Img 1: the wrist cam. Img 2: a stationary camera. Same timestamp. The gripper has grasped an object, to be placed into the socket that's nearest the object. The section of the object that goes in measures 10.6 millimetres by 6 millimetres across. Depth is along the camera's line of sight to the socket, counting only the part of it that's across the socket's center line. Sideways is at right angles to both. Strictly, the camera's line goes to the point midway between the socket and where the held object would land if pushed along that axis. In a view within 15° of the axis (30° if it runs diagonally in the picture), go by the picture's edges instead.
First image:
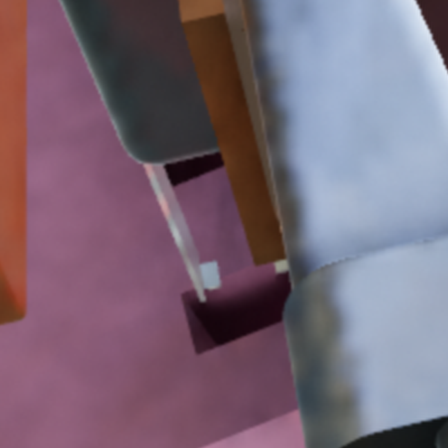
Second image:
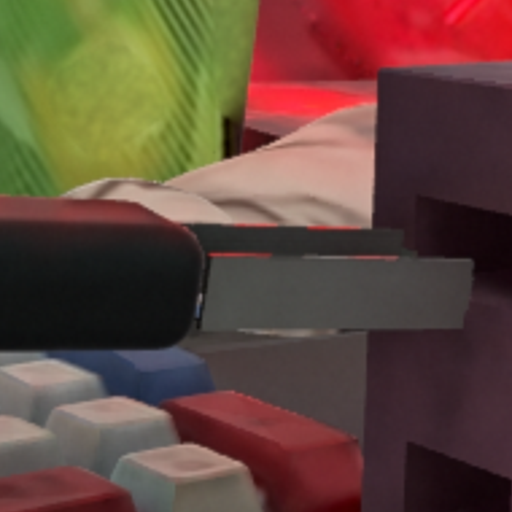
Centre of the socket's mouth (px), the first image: [244, 301]
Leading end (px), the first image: [246, 268]
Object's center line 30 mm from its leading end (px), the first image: [188, 101]
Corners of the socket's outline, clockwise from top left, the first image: [180, 294], [291, 249], [310, 309], [196, 355]
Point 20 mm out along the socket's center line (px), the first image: [175, 195]
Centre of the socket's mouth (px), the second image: [466, 252]
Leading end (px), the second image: [435, 277]
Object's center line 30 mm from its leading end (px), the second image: [134, 272]
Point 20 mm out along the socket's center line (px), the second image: [295, 278]
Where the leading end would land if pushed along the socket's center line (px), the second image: [452, 274]
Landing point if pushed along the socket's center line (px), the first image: [253, 279]

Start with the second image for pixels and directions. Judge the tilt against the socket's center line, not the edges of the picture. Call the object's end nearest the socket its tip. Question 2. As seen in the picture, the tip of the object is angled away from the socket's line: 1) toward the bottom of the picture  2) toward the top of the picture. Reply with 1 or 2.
1

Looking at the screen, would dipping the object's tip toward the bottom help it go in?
No

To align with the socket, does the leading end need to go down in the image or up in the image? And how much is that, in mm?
Up, 2 mm

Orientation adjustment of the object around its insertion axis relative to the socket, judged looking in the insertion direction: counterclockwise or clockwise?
counterclockwise

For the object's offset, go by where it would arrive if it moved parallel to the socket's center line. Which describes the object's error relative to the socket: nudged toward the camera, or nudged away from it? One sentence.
It's nudged away from the camera.

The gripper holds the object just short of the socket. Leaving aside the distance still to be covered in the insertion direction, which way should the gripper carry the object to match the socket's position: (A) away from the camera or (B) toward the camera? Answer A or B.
B

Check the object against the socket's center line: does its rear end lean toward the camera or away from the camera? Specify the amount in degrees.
Away, 5.9°

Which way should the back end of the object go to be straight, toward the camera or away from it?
Toward the camera, by 5.9°.

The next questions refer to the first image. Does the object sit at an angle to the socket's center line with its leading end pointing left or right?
Left

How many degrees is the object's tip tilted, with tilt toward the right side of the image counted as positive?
-6.4°

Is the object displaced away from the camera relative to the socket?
Yes
